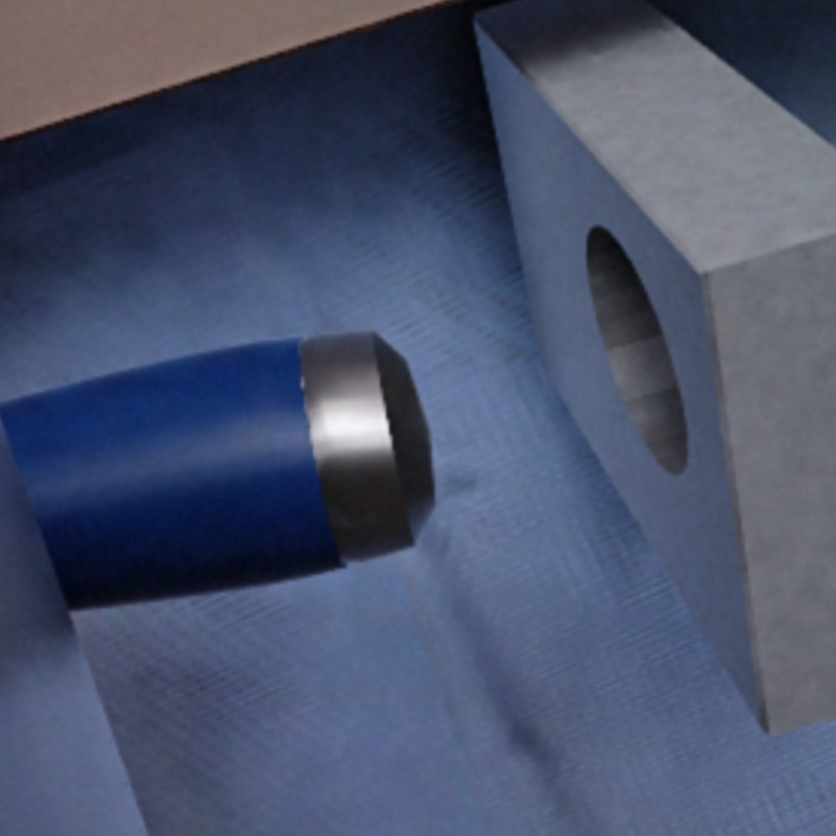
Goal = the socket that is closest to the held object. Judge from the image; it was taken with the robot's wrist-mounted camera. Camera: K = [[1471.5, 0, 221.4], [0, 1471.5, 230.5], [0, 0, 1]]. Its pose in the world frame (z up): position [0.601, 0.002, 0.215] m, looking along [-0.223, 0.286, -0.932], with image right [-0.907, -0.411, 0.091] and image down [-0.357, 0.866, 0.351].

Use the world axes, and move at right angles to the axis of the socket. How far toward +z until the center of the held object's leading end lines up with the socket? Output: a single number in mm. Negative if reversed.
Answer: -13.7
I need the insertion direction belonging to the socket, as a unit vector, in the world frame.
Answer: [-0.77, -0.64, 0.00]
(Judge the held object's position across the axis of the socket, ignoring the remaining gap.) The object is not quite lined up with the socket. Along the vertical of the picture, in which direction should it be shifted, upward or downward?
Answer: Upward
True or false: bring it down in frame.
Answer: False
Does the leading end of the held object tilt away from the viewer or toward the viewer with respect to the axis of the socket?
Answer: toward
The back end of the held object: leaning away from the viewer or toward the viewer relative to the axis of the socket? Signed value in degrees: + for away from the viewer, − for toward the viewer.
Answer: 5
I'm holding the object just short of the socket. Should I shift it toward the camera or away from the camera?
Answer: I should shift it away from the camera.
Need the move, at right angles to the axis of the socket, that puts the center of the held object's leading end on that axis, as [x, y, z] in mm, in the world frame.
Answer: [-3.5, 4.2, -13.7]
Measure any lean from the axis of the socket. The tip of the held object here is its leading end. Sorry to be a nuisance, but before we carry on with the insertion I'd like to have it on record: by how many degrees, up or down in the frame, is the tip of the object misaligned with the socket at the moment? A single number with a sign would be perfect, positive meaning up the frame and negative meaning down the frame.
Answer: -6°
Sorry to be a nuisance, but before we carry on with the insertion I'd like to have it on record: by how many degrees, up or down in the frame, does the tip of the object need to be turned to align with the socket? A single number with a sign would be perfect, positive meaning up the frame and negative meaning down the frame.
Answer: +6°
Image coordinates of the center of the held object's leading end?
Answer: (430, 429)
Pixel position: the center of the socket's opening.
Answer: (634, 349)
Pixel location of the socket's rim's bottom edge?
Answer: (676, 476)
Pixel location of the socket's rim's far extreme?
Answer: (607, 358)
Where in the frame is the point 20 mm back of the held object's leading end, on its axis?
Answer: (254, 462)
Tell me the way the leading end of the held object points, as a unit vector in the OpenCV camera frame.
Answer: [0.97, -0.20, -0.12]
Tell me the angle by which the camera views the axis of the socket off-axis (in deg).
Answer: 77
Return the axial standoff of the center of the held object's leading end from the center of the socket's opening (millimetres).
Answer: 27.6
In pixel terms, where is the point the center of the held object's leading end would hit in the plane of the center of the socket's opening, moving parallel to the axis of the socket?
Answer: (669, 359)
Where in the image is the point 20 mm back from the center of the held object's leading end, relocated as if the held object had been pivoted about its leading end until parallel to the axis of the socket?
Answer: (257, 480)
